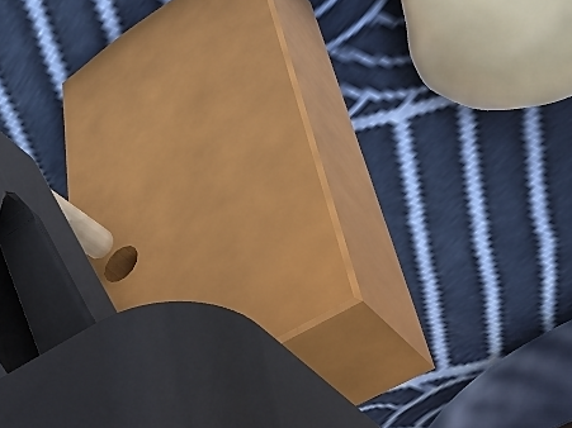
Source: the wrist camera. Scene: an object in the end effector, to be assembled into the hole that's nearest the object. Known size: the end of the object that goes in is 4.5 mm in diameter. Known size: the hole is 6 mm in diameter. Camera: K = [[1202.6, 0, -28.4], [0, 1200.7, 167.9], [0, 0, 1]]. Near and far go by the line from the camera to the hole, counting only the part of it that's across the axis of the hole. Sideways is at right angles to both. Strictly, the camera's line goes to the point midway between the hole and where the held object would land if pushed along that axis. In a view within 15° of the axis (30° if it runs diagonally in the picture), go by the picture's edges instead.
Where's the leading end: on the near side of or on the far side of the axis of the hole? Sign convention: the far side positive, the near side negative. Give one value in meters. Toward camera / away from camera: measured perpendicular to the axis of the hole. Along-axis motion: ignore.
0.0001
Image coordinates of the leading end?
x=103, y=246
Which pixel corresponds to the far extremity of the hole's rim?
x=111, y=255
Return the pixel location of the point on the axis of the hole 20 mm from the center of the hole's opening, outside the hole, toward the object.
x=25, y=185
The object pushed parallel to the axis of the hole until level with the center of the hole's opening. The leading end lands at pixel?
x=121, y=261
